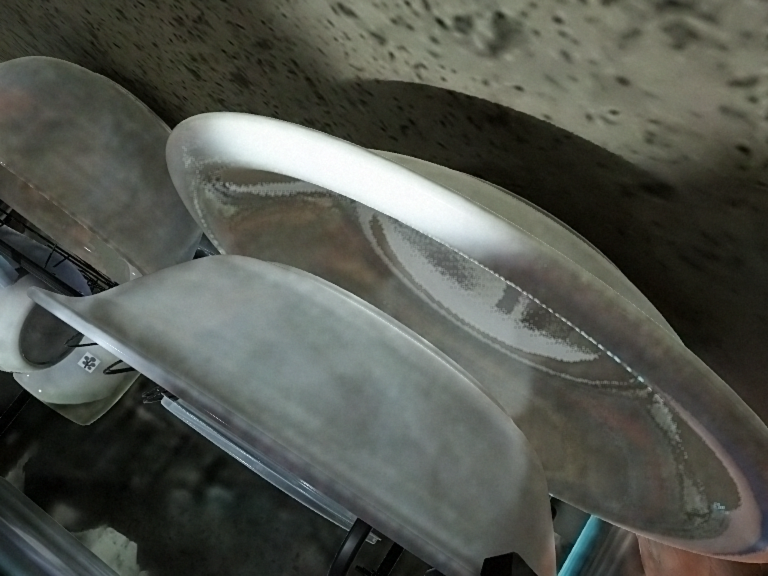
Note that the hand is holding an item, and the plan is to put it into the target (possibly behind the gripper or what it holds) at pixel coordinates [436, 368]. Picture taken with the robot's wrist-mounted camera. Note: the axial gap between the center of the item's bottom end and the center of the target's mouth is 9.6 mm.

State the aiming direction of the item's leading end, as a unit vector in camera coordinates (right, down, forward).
[0.54, -0.80, 0.27]

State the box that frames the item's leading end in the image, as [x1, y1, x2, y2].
[253, 258, 520, 439]

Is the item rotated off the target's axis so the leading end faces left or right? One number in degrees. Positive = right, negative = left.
-1

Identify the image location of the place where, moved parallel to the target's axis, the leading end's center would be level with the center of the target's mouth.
[398, 328]

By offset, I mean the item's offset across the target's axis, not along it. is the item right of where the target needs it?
no

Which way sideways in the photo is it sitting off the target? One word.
left

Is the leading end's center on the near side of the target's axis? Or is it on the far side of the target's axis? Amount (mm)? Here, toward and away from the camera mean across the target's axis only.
Near side, 16.7 mm

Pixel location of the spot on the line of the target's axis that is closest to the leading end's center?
[420, 391]

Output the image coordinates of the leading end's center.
[381, 353]

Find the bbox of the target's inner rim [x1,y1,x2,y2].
[194, 167, 739, 538]

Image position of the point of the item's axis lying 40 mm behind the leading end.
[309, 464]

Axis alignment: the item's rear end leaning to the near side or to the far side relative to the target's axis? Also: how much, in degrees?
0°
